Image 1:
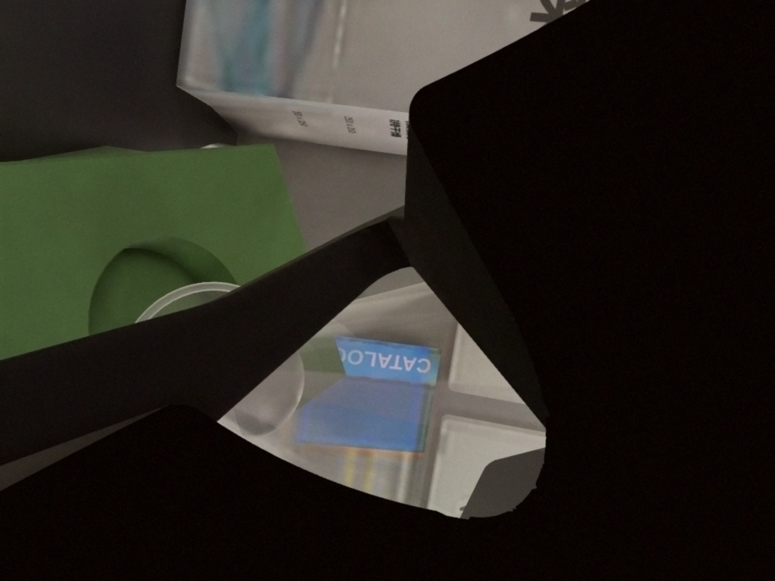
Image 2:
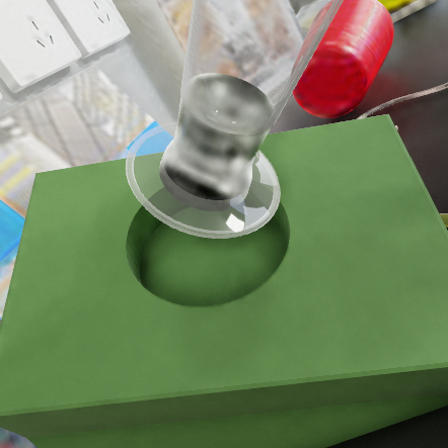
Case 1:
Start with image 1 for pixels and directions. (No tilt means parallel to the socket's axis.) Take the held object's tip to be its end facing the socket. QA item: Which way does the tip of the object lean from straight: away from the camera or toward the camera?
The tip leans 22° away from the camera.
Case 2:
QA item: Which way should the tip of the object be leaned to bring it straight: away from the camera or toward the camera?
The tip should be leaned 22° toward the camera.
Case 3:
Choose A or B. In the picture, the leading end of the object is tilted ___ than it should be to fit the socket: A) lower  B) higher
B
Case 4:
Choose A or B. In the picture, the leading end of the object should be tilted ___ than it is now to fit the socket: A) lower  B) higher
A
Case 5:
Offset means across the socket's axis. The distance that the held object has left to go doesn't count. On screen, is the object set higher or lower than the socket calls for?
lower
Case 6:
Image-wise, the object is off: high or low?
Low
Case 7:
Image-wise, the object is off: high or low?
Low
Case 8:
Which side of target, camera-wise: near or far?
Far.
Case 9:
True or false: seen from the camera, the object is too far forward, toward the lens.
False
